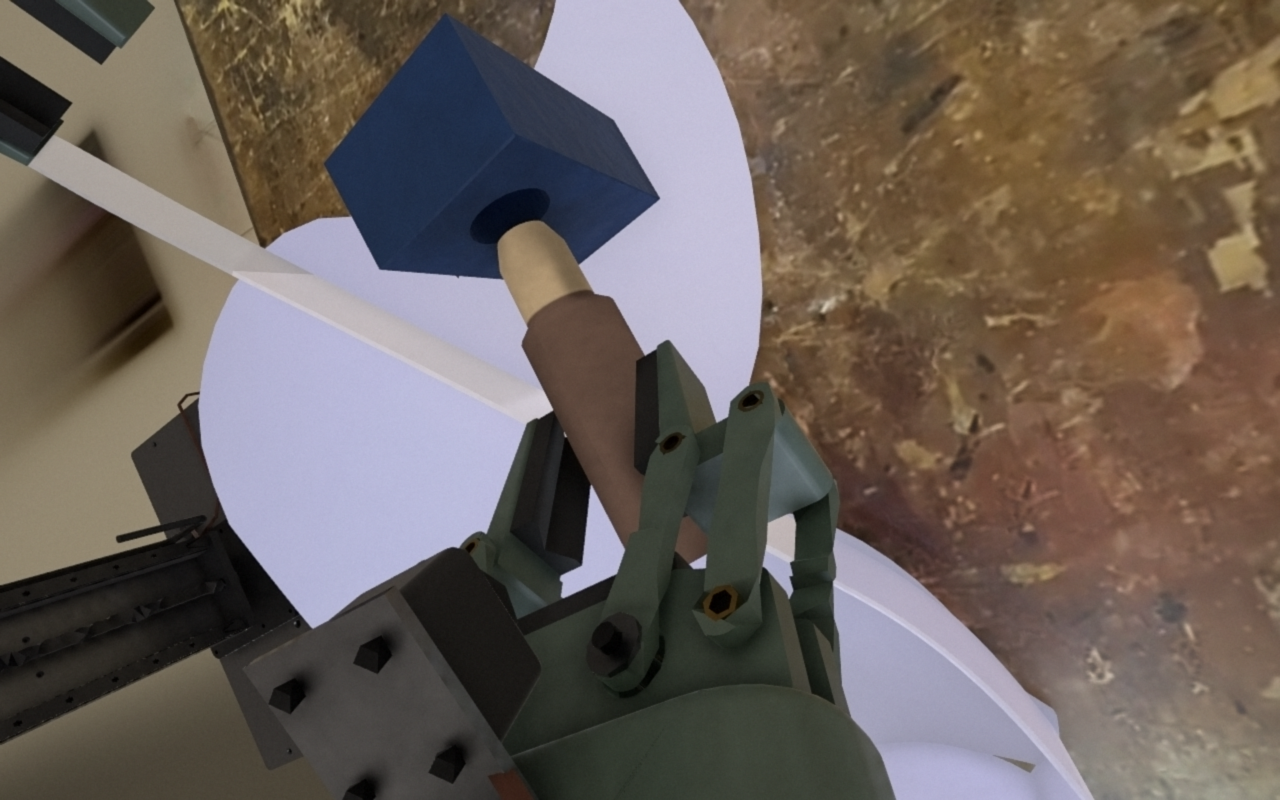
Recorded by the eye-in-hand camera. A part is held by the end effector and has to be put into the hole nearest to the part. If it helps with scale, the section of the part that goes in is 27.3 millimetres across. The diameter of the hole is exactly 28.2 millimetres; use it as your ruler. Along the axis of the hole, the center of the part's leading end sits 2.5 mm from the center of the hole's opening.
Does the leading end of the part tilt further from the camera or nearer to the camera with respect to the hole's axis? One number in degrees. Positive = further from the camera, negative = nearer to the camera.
1
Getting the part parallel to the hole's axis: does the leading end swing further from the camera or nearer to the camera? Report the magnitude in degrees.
1° nearer
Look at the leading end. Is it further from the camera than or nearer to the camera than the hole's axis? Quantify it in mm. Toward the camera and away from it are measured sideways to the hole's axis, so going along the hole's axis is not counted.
9.2 mm further
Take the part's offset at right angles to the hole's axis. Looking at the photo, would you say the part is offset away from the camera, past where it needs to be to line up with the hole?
Yes
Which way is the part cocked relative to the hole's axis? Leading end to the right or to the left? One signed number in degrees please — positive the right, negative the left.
1
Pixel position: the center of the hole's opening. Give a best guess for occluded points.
(510, 217)
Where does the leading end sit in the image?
(520, 234)
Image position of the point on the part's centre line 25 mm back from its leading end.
(554, 298)
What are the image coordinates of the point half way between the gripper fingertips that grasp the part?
(614, 408)
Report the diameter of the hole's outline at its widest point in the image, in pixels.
89
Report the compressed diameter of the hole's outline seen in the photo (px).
42
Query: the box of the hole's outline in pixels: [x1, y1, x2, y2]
[469, 188, 550, 244]
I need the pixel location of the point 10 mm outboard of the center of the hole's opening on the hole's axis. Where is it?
(525, 243)
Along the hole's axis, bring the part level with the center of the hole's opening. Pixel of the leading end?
(517, 228)
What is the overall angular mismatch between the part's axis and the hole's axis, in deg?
1
